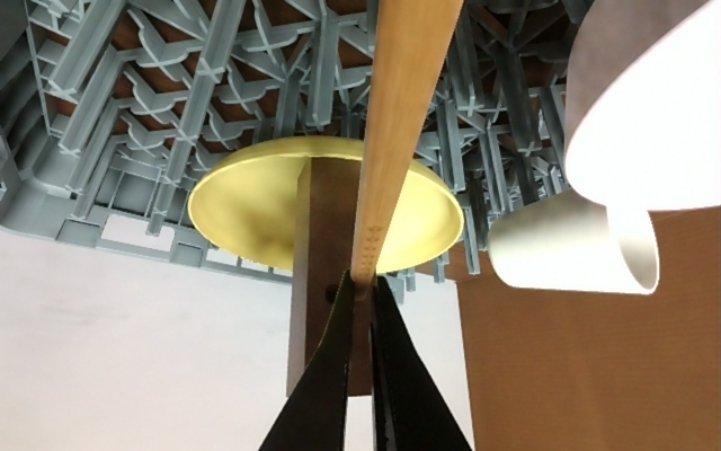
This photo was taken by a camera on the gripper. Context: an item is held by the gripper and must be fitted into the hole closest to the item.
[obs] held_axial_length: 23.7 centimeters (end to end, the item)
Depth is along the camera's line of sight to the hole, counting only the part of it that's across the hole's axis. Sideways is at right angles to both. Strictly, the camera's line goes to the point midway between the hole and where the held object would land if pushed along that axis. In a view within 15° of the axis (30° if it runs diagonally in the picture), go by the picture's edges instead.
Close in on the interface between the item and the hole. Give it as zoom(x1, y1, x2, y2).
zoom(310, 240, 430, 360)
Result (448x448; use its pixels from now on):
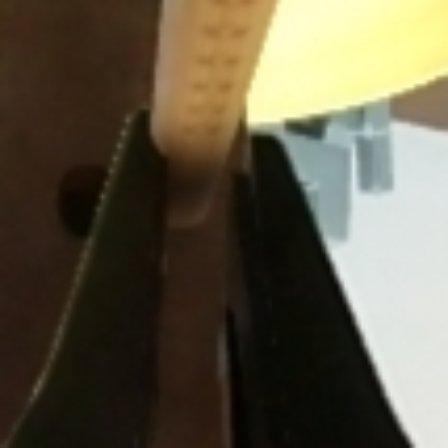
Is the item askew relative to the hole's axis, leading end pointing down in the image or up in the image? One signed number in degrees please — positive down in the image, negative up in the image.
11
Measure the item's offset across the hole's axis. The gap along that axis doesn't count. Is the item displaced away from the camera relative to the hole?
Yes
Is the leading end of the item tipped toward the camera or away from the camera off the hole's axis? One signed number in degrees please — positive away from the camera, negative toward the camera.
18
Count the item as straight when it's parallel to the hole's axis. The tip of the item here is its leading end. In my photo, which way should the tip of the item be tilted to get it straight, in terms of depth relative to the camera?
Toward the camera
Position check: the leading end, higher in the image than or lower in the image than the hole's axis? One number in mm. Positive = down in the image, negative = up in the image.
4.8
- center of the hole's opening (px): [92, 201]
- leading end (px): [176, 198]
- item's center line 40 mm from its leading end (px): [201, 86]
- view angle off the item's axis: 13°
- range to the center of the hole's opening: 15.6 cm
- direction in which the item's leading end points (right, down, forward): [-0.06, 0.42, 0.91]
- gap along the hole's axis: 17.6 mm
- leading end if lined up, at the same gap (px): [145, 166]
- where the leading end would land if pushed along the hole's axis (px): [120, 230]
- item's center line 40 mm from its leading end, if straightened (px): [362, 92]
